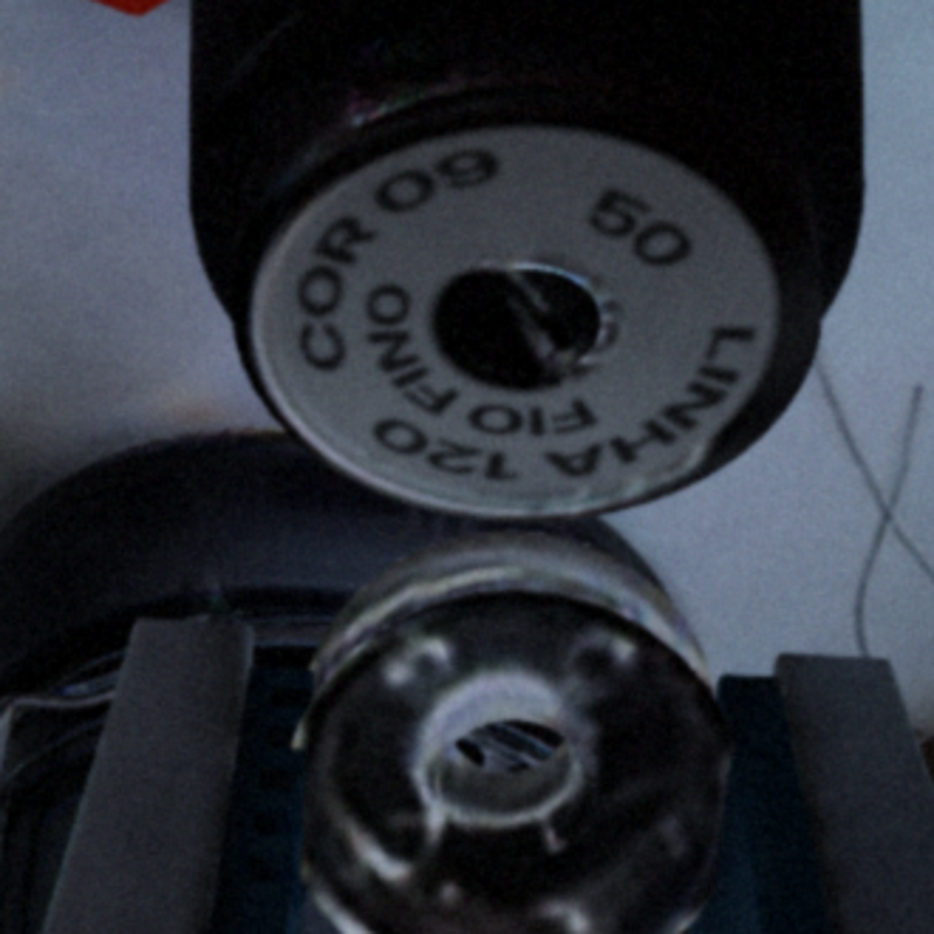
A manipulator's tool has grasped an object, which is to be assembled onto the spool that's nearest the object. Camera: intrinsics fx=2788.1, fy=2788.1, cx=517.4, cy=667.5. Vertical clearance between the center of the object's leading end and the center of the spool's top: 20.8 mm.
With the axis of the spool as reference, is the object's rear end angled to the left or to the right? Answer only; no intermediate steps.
Right
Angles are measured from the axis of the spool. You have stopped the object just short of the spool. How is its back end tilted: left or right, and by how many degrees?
Right, 2°
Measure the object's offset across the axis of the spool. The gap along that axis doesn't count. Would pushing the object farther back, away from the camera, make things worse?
Yes
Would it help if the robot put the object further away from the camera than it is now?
No
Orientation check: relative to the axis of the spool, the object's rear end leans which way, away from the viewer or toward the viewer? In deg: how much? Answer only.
Toward, 25°
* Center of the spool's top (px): [527, 324]
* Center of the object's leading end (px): [508, 716]
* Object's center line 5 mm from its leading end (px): [510, 761]
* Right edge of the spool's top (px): [824, 327]
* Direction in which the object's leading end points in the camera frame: [-0.03, -0.42, 0.91]
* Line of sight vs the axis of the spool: 43°
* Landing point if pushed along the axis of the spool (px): [511, 426]
